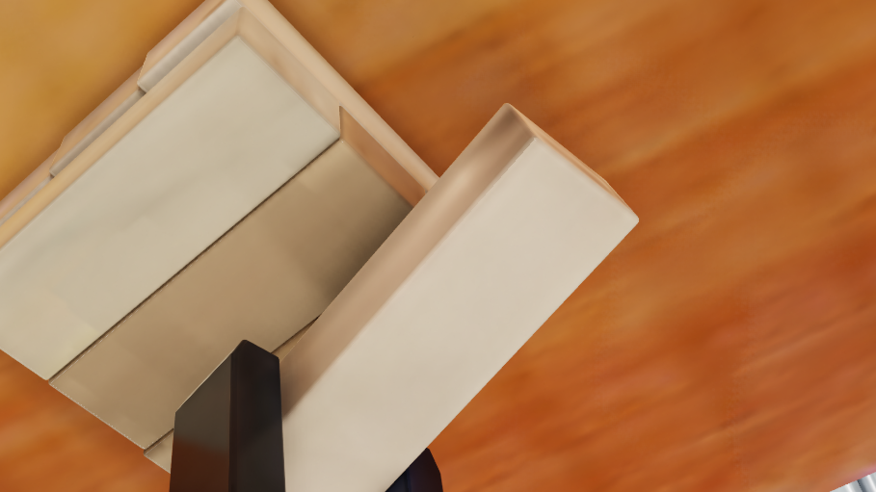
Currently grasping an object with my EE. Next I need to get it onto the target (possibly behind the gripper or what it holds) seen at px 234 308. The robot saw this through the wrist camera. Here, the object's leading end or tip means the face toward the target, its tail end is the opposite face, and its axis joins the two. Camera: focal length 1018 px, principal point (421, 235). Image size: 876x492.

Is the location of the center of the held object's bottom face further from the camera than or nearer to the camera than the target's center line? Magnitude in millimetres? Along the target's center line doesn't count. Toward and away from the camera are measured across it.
nearer, 9 mm
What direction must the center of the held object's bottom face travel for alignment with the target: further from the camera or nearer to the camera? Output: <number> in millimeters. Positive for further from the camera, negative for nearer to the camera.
9
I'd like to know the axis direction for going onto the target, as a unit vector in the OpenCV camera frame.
[-0.09, -0.52, 0.85]
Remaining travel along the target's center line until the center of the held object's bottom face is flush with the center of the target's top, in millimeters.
14 mm
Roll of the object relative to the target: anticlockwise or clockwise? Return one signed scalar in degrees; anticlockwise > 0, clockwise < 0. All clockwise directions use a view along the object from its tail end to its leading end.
8
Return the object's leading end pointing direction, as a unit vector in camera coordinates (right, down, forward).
[-0.22, -0.47, 0.86]
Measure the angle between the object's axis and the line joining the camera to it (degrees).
34°
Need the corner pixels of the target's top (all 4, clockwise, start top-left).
(43, 384), (341, 136), (436, 228), (144, 453)
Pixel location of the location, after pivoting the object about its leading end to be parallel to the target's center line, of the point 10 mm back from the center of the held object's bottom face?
(413, 344)
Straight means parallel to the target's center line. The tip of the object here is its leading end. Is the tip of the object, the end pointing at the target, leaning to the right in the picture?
No
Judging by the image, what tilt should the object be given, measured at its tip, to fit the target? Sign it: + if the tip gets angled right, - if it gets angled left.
7°
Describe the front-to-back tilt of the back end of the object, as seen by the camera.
Leaning toward the camera
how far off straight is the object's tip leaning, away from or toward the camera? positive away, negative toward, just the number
+3°
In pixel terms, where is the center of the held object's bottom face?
(408, 308)
